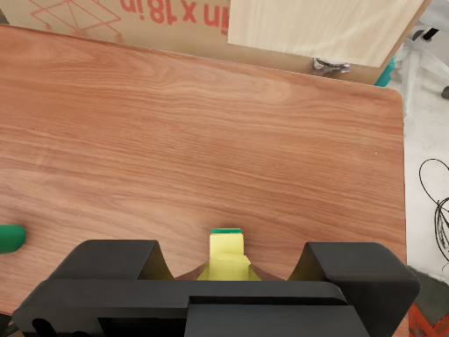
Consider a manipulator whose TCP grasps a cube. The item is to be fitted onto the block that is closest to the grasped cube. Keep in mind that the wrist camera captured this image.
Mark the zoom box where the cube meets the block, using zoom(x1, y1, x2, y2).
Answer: zoom(180, 187, 330, 337)
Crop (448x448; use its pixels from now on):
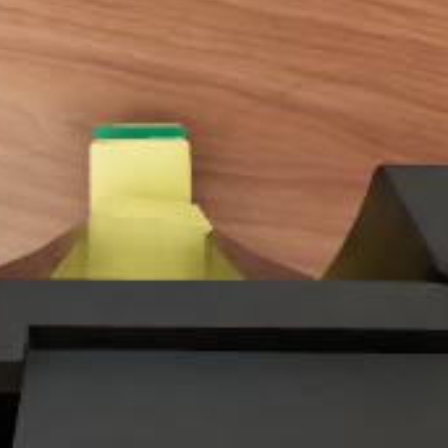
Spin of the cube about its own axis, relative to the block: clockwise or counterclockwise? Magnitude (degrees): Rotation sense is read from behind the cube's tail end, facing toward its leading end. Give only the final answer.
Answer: Clockwise, 7 degrees
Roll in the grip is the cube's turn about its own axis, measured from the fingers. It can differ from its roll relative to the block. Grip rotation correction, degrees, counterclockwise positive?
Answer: +5°
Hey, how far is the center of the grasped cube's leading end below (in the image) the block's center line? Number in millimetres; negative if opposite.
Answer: -0.1
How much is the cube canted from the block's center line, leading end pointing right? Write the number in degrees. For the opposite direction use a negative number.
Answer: 0
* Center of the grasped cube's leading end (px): [142, 257]
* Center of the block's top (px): [142, 256]
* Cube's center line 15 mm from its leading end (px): [142, 273]
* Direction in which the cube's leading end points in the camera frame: [0.01, 0.24, 0.97]
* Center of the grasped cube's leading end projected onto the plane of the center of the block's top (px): [142, 256]
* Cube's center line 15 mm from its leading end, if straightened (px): [142, 272]
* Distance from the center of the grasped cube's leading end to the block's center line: 0.1 mm
